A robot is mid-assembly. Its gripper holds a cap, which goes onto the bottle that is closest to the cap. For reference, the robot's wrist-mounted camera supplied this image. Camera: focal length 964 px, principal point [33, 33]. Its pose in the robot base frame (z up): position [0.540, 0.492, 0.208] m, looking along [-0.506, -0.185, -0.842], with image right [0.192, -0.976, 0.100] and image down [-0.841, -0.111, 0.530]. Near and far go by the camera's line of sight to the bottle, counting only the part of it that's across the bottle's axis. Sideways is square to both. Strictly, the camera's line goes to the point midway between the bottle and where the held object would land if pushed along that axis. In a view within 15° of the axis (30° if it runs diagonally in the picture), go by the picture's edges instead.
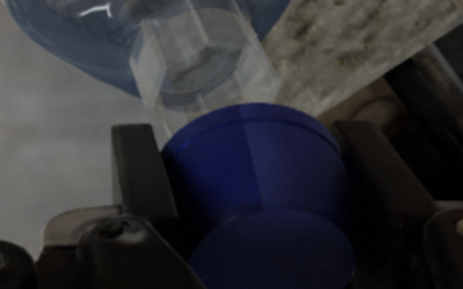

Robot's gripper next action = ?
Swing the cap's back end 7° right, pivoting on its leading end. Move the cap 1 mm away from the camera. Then slide it straight on.
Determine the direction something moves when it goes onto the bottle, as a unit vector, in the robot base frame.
[0.00, 0.00, -1.00]
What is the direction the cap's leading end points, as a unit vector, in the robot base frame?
[0.06, -0.10, -0.99]
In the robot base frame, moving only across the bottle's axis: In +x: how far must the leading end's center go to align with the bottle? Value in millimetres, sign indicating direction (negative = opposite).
-1
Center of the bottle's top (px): [214, 96]
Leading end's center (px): [245, 172]
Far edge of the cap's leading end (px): [272, 233]
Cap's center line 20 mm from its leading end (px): [267, 262]
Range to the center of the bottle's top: 18.7 cm
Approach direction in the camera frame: [-0.10, -0.53, 0.84]
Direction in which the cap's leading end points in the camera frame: [0.01, -0.56, 0.83]
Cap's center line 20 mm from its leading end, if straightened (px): [283, 258]
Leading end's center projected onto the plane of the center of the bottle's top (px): [210, 92]
